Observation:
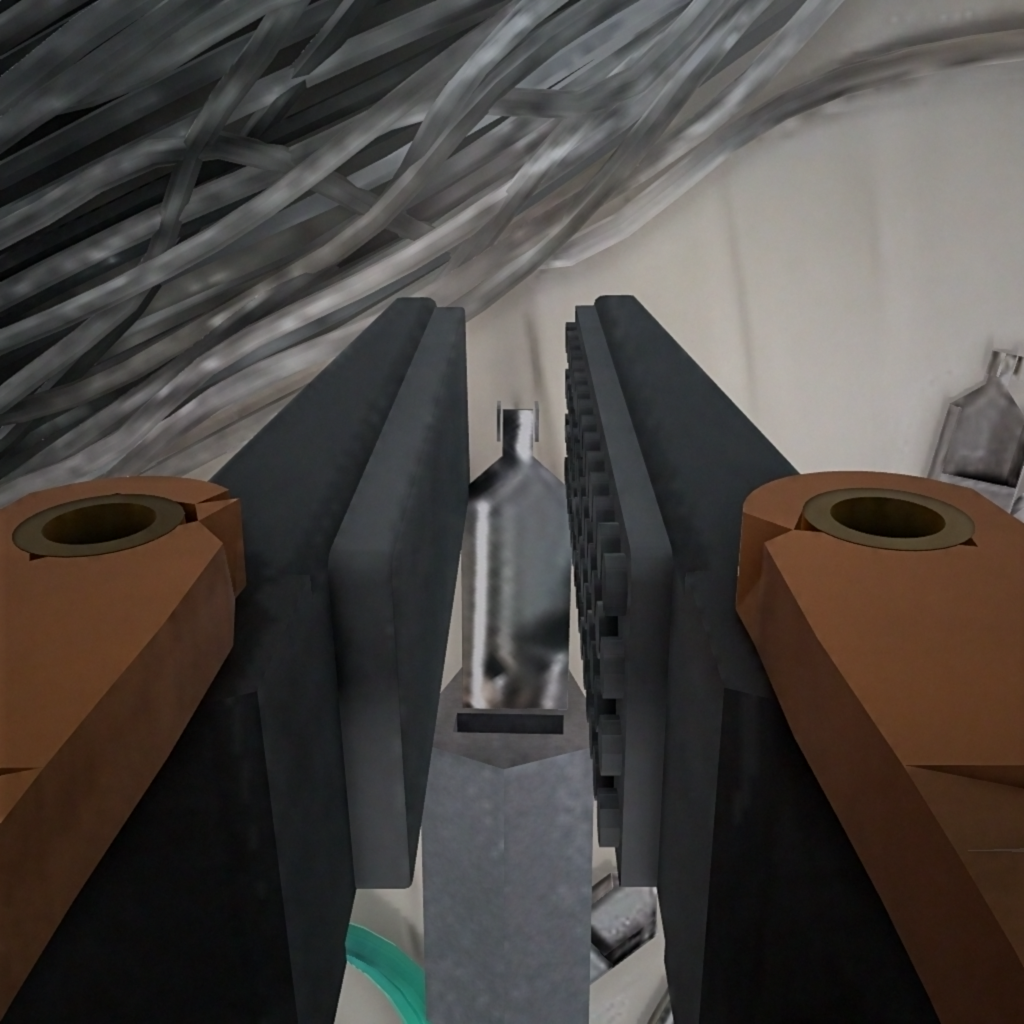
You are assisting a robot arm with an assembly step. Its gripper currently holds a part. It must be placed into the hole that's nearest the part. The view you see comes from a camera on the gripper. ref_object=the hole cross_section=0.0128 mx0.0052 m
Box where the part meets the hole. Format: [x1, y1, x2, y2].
[300, 270, 820, 790]
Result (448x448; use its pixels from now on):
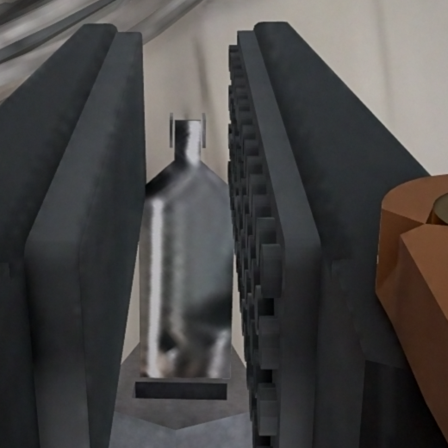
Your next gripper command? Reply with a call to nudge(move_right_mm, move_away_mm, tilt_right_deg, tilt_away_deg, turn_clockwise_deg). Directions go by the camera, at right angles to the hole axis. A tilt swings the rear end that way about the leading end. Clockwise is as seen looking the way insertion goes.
nudge(-0.7, -0.5, 0, 4, 3)
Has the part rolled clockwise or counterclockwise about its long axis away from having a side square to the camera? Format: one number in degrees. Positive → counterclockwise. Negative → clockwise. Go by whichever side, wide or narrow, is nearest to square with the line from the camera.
+1
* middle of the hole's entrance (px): [180, 390]
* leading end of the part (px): [185, 370]
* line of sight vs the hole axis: 64 deg
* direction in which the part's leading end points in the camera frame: [-0.01, 0.95, 0.31]
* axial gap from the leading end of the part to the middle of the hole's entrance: 3 mm
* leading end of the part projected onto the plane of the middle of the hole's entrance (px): [185, 389]
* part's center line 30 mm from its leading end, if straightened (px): [185, 152]
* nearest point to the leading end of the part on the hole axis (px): [180, 371]
